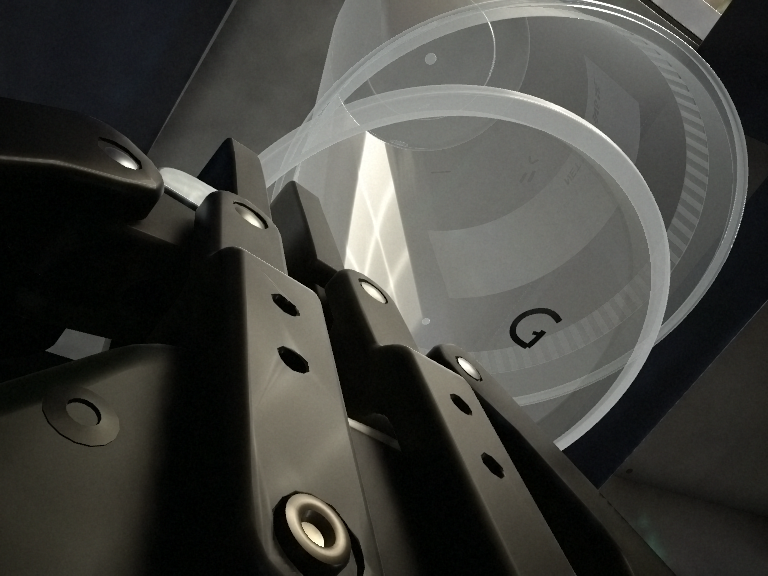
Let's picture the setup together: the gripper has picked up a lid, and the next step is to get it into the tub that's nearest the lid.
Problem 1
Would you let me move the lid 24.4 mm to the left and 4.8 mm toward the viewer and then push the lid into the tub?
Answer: Not yet. That move goes the wrong way. Swing the lid's back end 5 degrees to the left and 3 degrees away from the viewer, pivoting on its leading end. Shift the lid 24.4 mm to the right and 4.8 mm toward the viewer. Then push it straight in.
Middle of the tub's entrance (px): [508, 247]
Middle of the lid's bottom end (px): [425, 320]
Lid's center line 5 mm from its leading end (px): [429, 332]
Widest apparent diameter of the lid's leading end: 437 px
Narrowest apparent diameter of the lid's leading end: 349 px
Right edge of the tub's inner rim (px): [734, 176]
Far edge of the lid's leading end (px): [476, 454]
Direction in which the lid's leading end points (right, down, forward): [-0.15, -0.54, 0.83]
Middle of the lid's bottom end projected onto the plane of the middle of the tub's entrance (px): [419, 291]
